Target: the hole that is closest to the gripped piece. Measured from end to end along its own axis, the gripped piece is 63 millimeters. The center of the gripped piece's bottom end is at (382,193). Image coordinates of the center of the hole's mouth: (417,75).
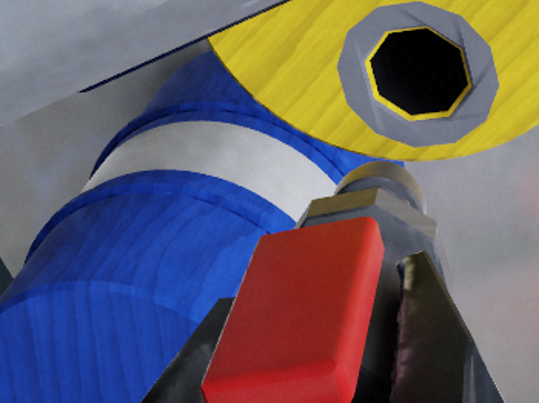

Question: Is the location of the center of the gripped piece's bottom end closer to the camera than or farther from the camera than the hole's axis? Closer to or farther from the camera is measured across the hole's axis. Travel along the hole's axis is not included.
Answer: Farther
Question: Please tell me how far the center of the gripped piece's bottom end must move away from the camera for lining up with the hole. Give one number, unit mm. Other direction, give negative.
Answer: -9
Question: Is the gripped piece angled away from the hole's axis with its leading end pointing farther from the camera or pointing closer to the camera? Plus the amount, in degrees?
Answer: Farther, 8°
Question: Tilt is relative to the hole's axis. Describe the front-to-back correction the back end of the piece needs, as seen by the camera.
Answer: Leaning away from the camera
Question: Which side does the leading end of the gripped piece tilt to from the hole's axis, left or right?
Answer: Left
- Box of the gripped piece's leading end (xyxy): [342, 156, 422, 229]
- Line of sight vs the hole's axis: 29°
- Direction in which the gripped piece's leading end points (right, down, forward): [0.09, -0.29, 0.95]
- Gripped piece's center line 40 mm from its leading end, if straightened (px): (300,398)
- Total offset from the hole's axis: 9 mm
